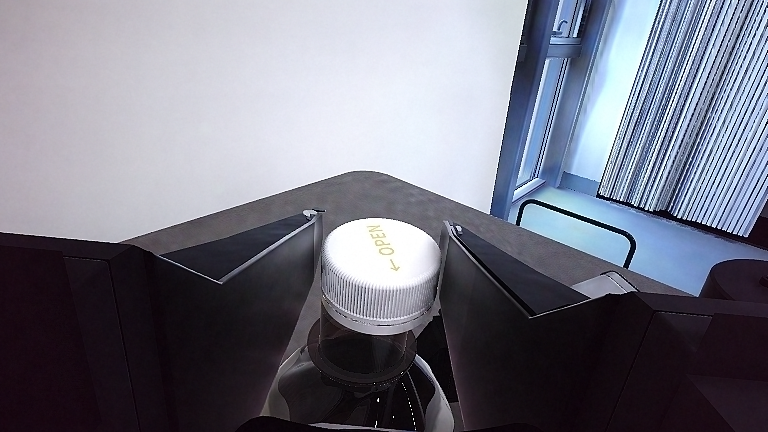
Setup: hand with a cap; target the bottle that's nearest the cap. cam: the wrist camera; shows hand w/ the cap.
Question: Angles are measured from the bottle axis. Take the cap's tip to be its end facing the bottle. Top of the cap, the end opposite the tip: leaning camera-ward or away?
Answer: Camera-ward
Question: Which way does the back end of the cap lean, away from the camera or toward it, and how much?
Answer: Toward the camera, 3.3 degrees.
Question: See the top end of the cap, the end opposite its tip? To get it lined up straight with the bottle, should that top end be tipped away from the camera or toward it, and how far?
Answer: Away from the camera, 3.3 degrees.
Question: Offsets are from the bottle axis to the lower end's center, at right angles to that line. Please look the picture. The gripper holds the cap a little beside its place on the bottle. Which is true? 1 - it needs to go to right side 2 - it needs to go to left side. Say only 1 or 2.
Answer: 2
